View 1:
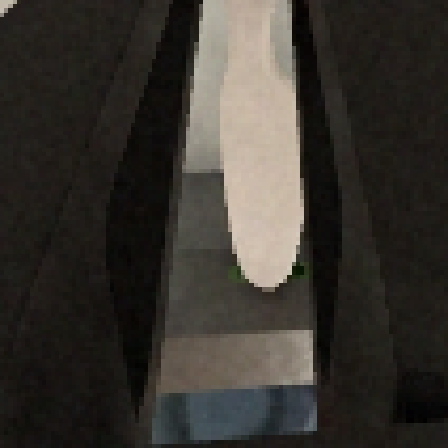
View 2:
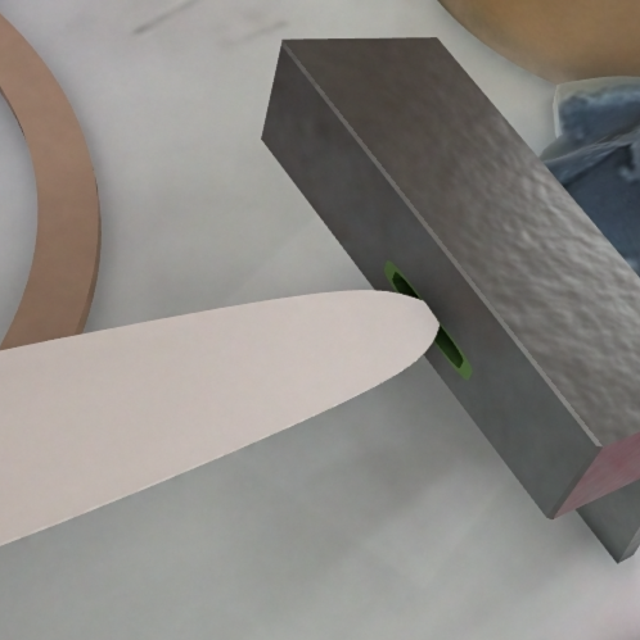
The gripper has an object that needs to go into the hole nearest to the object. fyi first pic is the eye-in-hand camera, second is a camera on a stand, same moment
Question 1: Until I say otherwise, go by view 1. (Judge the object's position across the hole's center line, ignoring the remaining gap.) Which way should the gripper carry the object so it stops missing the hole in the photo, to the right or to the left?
It should carry it to the right.
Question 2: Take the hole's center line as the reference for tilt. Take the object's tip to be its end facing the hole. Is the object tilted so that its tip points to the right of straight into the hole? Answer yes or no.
yes
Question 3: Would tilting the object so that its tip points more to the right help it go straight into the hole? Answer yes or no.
no
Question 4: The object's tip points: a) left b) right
b
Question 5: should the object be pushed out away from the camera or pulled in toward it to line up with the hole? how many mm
pushed out away from the camera, 3.6 mm
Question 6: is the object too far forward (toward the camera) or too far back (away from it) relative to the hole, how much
too far forward, 3.6 mm
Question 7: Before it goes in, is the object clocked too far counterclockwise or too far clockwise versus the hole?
clockwise
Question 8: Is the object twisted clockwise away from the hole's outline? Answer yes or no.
Yes
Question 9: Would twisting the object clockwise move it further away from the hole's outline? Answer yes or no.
Yes
